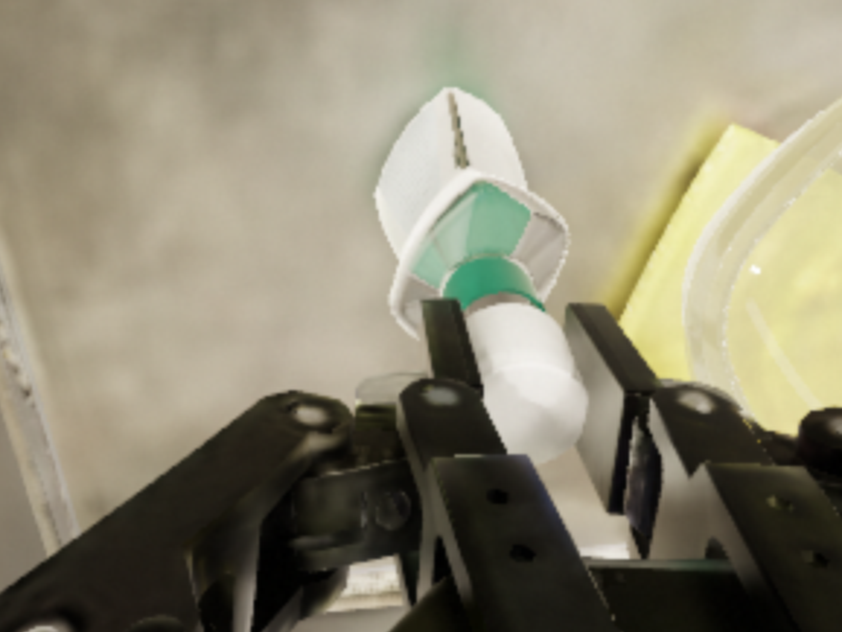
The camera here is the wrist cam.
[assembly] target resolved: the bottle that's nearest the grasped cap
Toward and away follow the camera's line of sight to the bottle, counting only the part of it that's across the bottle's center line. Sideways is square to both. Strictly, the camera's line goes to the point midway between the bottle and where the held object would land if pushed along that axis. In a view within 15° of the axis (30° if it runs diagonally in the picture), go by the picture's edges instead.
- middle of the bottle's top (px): [500, 333]
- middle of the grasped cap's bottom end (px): [504, 354]
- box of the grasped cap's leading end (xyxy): [444, 303, 566, 403]
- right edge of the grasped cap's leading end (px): [564, 336]
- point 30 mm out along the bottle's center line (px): [529, 415]
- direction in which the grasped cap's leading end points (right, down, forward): [0.00, -0.49, 0.87]
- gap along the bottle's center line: 12.2 mm
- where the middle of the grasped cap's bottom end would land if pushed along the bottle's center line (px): [494, 325]

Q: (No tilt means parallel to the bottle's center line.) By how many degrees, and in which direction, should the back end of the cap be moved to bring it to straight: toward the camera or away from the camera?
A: 6°, toward the camera

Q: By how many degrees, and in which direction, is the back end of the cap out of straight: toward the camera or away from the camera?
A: 6°, away from the camera

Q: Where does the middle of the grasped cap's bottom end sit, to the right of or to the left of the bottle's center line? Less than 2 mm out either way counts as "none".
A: none

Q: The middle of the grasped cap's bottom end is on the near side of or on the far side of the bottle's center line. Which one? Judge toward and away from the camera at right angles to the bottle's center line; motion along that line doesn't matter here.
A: near side

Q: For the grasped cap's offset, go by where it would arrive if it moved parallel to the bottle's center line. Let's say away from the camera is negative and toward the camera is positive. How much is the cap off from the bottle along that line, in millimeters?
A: +2.3 mm
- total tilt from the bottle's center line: 6 degrees
